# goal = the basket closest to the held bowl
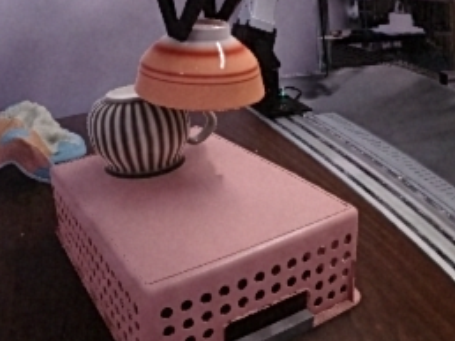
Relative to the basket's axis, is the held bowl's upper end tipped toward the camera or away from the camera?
toward

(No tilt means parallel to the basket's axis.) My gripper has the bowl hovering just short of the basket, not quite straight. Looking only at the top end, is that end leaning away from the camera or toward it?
Toward the camera.
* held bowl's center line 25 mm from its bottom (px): [199, 61]
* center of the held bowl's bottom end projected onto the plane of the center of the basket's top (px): [207, 172]
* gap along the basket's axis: 8.0 cm

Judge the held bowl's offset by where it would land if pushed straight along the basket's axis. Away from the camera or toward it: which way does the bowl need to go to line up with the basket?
toward
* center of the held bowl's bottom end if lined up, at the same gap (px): [170, 95]
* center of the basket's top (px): [180, 181]

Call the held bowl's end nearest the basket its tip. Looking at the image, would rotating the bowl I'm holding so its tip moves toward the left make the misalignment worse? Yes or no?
Yes

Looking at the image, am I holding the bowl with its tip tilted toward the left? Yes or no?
Yes
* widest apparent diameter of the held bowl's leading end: 130 px
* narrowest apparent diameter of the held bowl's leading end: 40 px
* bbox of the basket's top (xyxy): [49, 125, 358, 290]
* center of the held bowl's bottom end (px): [199, 88]
